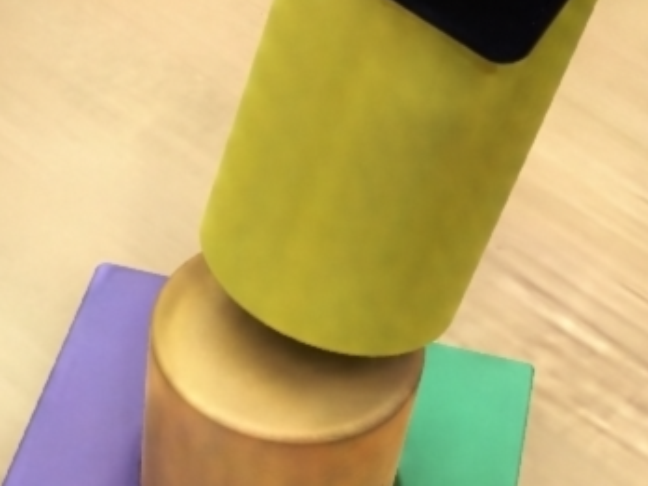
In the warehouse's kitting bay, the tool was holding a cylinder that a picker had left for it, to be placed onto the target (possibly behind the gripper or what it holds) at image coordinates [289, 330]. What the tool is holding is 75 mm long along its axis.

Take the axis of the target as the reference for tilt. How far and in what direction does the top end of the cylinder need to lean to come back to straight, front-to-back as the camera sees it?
11° toward the camera
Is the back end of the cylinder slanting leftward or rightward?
It slants rightward.
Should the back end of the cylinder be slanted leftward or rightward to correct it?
It should be slanted leftward.
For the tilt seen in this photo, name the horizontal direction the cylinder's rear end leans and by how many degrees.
Right, 10°
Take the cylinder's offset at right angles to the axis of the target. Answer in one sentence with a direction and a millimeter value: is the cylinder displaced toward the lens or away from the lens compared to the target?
It is displaced 7 mm away from the lens.
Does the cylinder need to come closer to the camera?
Yes.
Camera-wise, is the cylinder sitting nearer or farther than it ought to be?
farther
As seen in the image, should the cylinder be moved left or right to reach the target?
Left
